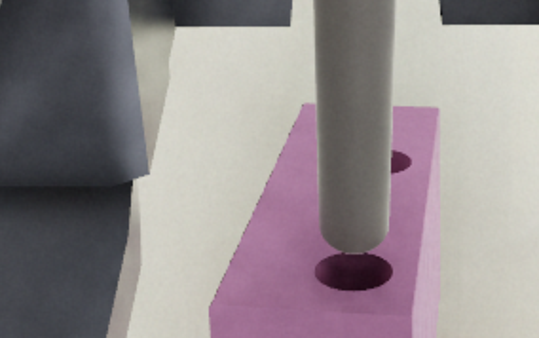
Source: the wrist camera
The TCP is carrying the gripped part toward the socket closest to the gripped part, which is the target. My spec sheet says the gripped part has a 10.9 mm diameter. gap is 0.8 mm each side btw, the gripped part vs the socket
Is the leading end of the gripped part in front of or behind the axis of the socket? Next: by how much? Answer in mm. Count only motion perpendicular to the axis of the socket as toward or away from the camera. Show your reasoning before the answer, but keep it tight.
Leading end at (353, 231), socket at (353, 270)
Gap along the axis ≈ 6.6 mm
Pushed straight in, it lands at (354, 268)
Its miss has a component of 2.0 px away from the viewer
Scale that way ≈ 3.12 px/mm
Offset = 2.0 / 3.12 = 0.6 mm
Final answer: Behind, 0.6 mm

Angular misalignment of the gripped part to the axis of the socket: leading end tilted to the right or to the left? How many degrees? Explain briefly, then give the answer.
Leading end at (353, 231)
30 mm back along its center line: (354, 93)
If it were straight, that would be at (350, 49)
The difference has a component of 2.9 px to the right
At about 6.82 px/mm, that's 2.9 / 6.82 = 0.4 mm
Its tail end leans asin(0.4 / 30) = 1° that way, so its leading end points to the left
Final answer: Left, 1°

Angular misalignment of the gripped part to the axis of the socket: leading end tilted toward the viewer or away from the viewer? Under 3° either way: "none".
Away

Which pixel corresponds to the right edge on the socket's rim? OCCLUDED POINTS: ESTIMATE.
(393, 270)

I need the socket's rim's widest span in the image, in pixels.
79 px

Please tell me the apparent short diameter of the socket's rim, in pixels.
39 px

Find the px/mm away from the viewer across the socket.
3.1

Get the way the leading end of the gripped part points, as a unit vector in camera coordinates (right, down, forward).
[0.03, 0.80, 0.61]
